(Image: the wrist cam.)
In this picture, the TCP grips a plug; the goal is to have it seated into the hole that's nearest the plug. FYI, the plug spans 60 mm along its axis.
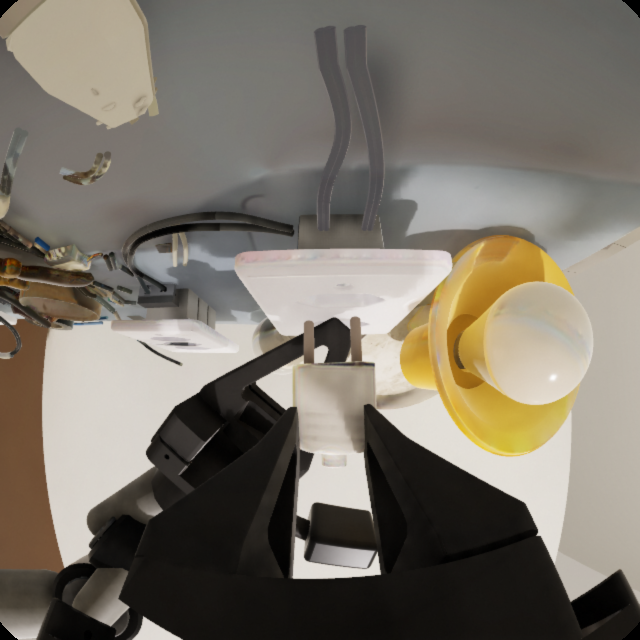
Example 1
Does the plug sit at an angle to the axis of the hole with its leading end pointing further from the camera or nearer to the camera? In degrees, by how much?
0°

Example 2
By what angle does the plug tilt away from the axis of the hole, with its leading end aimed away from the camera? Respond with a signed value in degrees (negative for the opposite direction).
0

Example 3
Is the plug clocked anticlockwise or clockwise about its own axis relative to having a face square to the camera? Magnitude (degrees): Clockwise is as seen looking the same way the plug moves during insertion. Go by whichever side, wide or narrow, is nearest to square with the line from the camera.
Anticlockwise, 14°

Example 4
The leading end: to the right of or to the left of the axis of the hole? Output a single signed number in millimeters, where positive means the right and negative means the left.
-4.5

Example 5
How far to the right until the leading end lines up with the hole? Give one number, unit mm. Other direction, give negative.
4.5

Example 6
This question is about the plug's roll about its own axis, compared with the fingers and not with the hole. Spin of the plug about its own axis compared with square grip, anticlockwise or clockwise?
Anticlockwise

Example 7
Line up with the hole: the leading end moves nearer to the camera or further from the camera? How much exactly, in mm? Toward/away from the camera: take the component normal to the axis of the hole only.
Further, 3.3 mm
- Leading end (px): [331, 318]
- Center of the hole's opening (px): [341, 301]
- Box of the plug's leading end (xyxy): [302, 315, 360, 322]
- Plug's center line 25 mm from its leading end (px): [332, 379]
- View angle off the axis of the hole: 73°
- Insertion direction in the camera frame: [-0.01, -0.97, 0.23]
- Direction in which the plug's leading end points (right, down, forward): [-0.01, -0.97, 0.24]
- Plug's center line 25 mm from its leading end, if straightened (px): [332, 379]
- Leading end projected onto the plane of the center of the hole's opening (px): [331, 299]
